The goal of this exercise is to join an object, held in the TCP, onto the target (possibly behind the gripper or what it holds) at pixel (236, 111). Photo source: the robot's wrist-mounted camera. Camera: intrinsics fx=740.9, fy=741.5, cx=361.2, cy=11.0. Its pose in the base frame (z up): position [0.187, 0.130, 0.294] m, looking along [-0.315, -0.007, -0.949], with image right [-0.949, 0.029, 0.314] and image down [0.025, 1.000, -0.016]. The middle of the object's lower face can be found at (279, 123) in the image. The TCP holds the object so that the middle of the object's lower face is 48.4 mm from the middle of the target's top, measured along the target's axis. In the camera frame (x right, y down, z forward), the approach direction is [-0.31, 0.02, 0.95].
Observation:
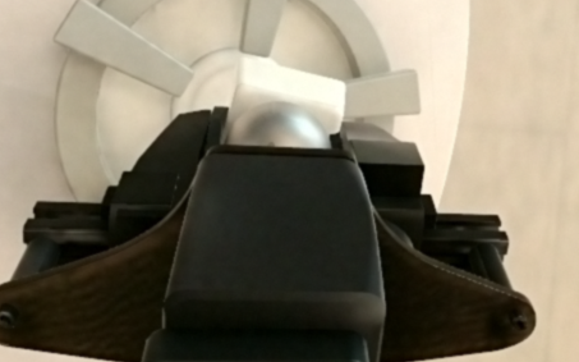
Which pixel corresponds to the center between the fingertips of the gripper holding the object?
(274, 144)

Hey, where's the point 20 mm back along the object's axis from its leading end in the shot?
(278, 130)

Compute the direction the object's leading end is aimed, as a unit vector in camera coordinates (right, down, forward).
[-0.10, 0.04, 0.99]

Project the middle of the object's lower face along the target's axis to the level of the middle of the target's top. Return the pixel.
(253, 107)

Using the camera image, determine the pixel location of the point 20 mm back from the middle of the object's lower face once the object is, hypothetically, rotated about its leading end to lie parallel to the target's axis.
(293, 131)

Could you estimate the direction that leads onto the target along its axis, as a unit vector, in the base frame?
[0.00, 0.00, -1.00]

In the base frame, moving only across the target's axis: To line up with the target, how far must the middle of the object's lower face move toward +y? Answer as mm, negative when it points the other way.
1

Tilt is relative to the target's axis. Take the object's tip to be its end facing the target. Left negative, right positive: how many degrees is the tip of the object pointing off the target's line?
12°

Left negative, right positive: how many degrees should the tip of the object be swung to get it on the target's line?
-12°

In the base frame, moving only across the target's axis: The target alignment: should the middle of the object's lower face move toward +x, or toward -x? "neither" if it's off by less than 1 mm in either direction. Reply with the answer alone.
+x

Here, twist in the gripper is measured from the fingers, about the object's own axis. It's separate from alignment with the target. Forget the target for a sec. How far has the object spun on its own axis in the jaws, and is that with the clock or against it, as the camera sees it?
11 degrees with the clock

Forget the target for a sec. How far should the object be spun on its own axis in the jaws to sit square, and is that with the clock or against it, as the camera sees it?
11 degrees against the clock

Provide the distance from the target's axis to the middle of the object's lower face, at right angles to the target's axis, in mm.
6
